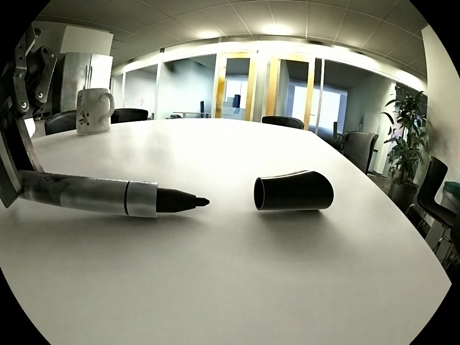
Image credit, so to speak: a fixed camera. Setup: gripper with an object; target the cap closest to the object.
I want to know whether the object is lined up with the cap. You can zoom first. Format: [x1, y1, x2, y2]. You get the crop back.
[170, 130, 300, 260]
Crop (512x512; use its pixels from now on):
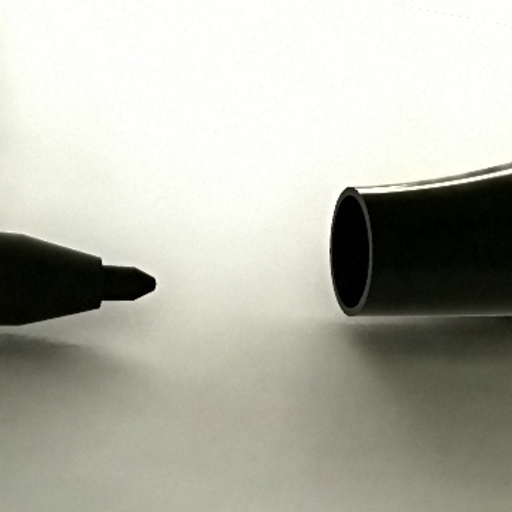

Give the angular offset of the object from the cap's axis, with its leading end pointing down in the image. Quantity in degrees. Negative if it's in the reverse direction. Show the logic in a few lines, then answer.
Leading end at (156, 284)
10 mm back along its center line: (71, 281)
If it were straight, that would be at (70, 283)
The difference has a component of 1.9 px up in the image
At about 8.72 px/mm, that's 1.9 / 8.72 = 0.2 mm
Its back end leans asin(0.2 / 10) = 1° that way, so its leading end points down in the image
Answer: 1

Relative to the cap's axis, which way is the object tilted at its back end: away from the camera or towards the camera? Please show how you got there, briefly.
If it were straight, the object would be seen about 87° from end-on
It's seen about 76° from end-on
Its back end leans 87 - 76 = 11° towards the camera, so its leading end points away from the camera
Answer: Towards

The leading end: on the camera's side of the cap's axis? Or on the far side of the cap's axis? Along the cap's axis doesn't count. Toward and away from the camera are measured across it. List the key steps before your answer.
Leading end at (156, 284), cap at (349, 251)
Gap along the axis ≈ 22.9 mm
Pushed straight in, it lands at (344, 281)
Its miss has a component of 5.0 px away from the camera
Scale that way ≈ 2.64 px/mm
Offset = 5.0 / 2.64 = 1.9 mm
Answer: Far side
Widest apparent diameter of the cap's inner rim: 113 px
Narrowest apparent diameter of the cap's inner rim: 37 px
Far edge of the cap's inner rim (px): (332, 253)
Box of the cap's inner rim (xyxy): [332, 195, 369, 308]
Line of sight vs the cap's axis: 71°
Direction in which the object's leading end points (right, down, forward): [0.94, 0.07, 0.34]
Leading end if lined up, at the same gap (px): (157, 252)
